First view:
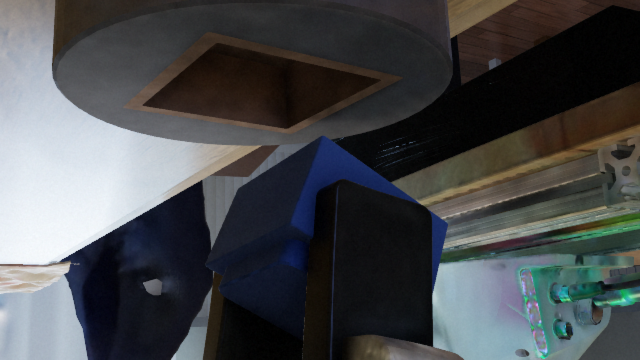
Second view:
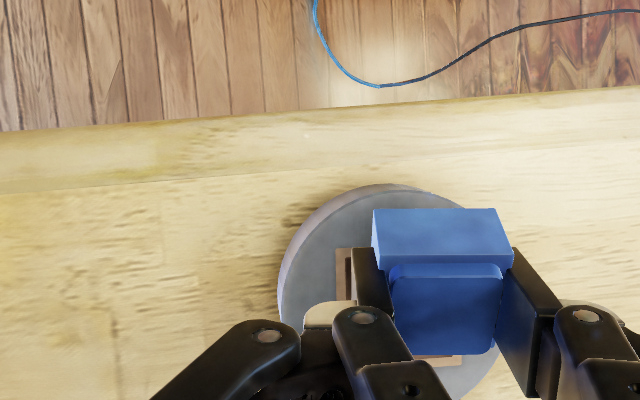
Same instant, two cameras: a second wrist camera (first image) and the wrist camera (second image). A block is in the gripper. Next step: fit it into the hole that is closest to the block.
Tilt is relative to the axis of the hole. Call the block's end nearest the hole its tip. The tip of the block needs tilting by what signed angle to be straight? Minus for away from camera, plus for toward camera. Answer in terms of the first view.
+21°
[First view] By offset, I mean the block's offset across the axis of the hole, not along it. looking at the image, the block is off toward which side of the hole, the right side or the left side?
the right side
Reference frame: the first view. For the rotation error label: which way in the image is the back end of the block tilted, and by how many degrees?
Left, 19°
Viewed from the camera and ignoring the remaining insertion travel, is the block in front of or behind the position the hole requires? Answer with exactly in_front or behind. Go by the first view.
behind
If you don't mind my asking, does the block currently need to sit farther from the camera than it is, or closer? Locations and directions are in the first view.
closer
